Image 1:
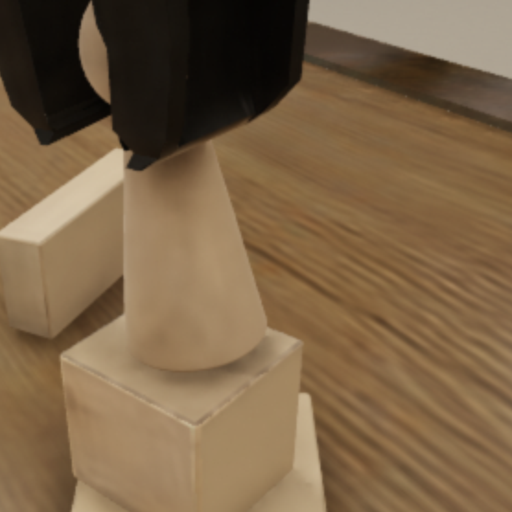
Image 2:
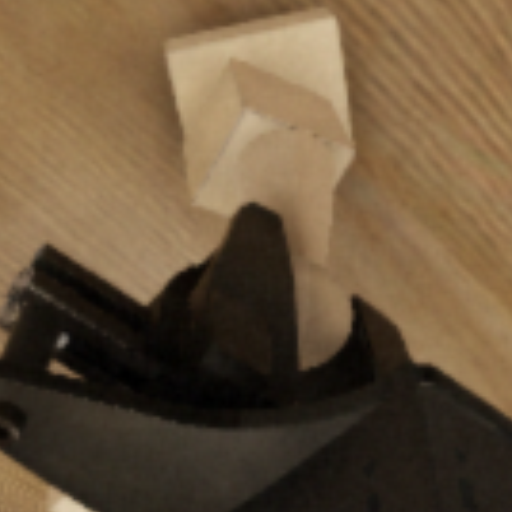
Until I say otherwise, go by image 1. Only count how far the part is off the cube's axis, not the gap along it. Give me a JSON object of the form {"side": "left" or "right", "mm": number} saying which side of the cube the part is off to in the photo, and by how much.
{"side": "right", "mm": 2.7}
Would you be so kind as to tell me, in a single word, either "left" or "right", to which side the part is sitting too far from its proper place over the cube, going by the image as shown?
right
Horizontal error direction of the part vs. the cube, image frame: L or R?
R
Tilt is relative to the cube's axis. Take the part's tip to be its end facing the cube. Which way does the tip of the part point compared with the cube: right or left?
Right
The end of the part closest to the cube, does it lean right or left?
It leans right.
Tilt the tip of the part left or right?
Left
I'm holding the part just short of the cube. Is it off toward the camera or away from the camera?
It's off away from the camera.
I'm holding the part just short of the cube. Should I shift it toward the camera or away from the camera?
I should shift it toward the camera.
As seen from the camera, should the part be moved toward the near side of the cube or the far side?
near
